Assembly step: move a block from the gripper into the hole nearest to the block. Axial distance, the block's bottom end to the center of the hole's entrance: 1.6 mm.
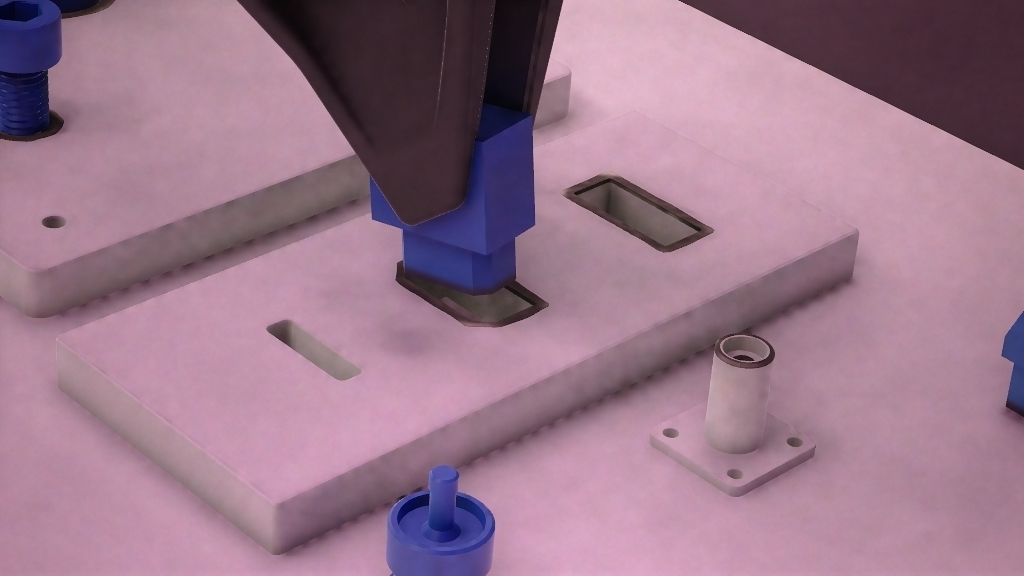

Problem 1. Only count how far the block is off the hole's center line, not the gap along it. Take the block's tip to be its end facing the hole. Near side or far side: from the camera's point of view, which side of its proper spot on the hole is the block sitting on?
Far side
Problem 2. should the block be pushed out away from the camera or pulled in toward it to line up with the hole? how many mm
pulled in toward the camera, 0.8 mm
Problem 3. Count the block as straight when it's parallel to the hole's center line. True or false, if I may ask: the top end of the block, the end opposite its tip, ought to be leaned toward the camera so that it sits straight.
True
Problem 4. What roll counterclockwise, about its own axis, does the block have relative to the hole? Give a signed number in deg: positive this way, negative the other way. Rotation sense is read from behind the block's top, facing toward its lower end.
11
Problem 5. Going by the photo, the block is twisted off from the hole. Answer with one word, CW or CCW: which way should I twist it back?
CW
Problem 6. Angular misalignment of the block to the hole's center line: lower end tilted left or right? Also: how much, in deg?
5° right
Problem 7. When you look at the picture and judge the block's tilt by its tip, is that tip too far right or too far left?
The tip is too far right.
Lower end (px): [455, 274]
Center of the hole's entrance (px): [465, 287]
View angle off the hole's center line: 58°
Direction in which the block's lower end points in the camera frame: [0.02, 0.89, 0.46]
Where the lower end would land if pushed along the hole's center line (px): [454, 283]
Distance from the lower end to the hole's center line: 1.8 mm
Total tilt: 7°
